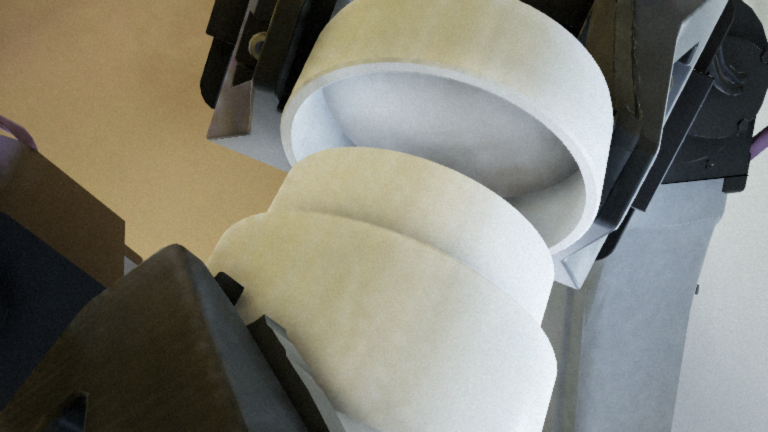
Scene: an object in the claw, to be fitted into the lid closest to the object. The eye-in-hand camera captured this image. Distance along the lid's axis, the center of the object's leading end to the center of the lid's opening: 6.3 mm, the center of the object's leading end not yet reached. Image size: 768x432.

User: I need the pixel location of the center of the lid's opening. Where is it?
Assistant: (432,179)
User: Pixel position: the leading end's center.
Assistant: (413,242)
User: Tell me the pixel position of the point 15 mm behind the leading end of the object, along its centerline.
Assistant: (358,373)
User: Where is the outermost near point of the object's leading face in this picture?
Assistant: (438,163)
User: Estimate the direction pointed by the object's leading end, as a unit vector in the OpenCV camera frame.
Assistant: [0.35, -0.79, 0.50]
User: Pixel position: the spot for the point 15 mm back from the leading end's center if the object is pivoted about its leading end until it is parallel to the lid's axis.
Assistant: (369,377)
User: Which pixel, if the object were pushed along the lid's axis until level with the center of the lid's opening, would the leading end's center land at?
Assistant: (429,192)
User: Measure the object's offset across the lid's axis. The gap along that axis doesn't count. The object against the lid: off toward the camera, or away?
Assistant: away
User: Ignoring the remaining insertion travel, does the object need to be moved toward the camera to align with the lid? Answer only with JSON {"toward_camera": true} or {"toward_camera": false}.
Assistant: {"toward_camera": true}
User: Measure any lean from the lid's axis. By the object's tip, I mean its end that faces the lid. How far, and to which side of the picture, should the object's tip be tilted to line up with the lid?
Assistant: 4° to the left
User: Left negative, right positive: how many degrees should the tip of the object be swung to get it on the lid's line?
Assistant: -4°
